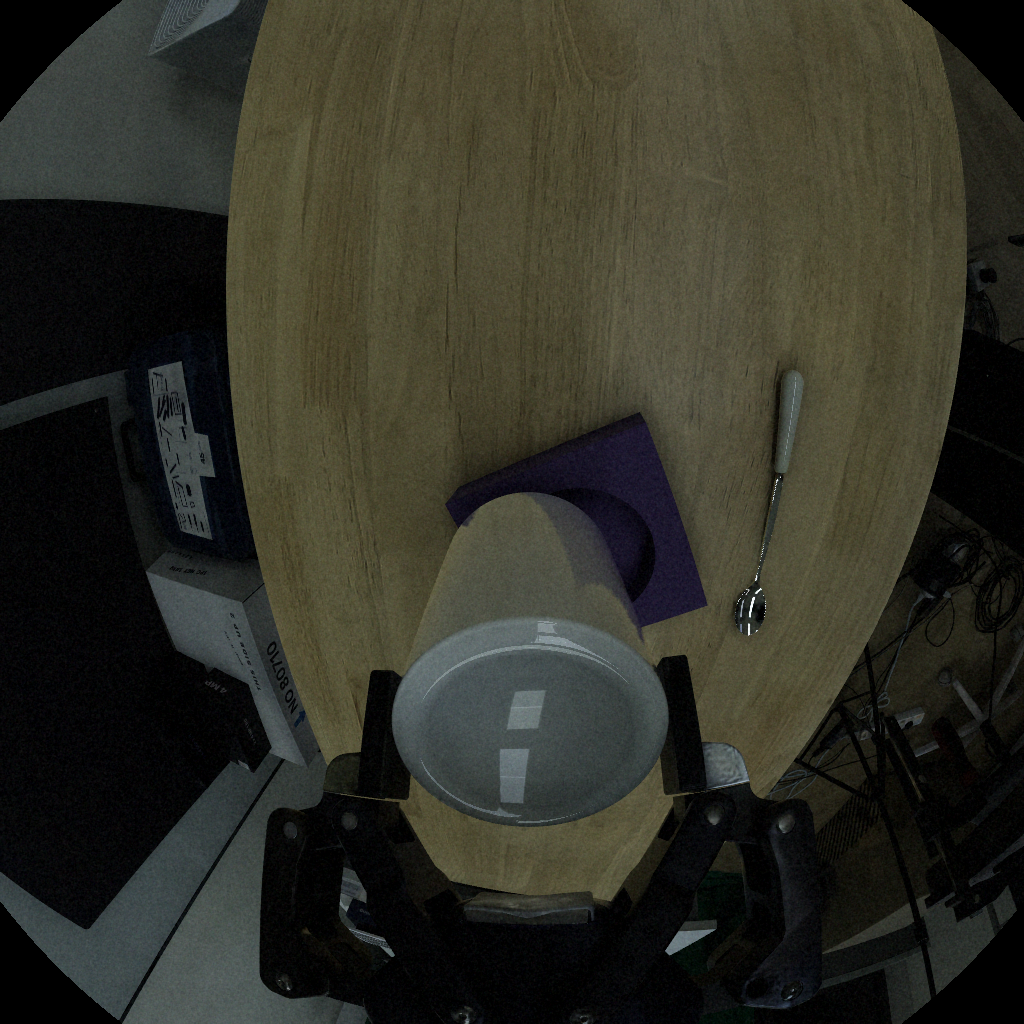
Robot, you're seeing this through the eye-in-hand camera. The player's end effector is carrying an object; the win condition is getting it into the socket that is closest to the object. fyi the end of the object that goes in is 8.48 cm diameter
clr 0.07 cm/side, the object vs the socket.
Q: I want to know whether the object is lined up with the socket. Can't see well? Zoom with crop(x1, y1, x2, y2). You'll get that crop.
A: crop(340, 300, 970, 930)
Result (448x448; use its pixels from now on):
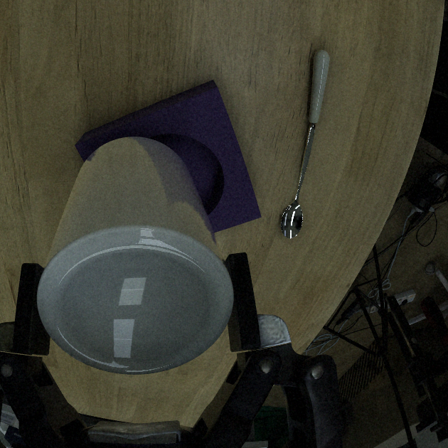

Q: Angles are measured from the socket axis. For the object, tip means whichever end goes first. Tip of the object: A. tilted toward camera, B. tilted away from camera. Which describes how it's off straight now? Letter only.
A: B

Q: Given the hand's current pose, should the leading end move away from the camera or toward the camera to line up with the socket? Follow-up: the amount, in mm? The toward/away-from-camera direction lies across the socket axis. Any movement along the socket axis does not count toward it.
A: Away, 4 mm

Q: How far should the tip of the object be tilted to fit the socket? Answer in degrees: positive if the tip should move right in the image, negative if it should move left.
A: +6°

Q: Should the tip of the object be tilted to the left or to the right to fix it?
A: The tip should be tilted to the right.

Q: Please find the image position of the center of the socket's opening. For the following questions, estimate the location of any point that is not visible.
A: (170, 184)

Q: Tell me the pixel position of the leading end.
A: (134, 195)

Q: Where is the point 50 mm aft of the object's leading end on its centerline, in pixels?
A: (134, 224)

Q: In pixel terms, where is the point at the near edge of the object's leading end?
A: (141, 136)

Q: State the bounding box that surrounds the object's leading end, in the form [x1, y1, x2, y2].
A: [75, 136, 192, 248]

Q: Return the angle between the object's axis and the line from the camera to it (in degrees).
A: 19 deg

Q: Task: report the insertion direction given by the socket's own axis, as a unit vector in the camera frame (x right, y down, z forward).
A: [0.17, -0.39, 0.90]

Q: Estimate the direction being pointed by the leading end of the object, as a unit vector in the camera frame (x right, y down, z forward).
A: [0.03, -0.19, 0.98]

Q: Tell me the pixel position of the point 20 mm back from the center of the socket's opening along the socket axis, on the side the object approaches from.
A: (170, 197)

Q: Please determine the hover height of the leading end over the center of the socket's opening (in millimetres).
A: 32 mm

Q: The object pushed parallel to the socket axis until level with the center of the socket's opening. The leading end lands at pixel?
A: (139, 175)

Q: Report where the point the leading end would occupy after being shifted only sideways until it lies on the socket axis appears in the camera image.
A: (169, 206)
